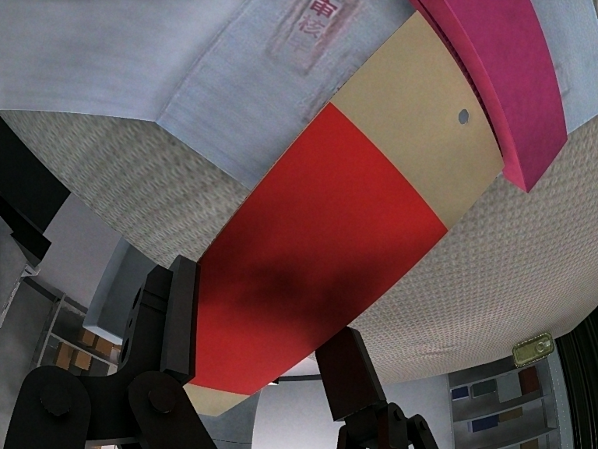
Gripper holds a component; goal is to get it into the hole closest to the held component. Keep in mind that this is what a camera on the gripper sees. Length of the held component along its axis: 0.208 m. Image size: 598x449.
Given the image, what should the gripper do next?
Shift the component 0.32 cm toward the top of the picture. Then guide it straight in.

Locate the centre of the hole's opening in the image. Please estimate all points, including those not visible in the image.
(474, 88)

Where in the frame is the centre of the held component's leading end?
(477, 100)

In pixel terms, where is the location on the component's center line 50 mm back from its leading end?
(376, 212)

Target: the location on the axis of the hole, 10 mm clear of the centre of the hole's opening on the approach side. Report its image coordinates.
(457, 107)

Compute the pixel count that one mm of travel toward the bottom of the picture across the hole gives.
3.1

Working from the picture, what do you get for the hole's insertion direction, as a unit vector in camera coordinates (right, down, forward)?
[0.67, -0.69, -0.28]

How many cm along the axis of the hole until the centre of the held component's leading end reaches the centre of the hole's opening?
0.27 cm

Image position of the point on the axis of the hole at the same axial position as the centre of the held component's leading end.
(470, 93)

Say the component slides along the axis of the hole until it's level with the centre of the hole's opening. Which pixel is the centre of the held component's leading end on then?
(481, 95)

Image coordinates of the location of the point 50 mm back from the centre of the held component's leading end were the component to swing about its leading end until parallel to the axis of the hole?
(373, 209)
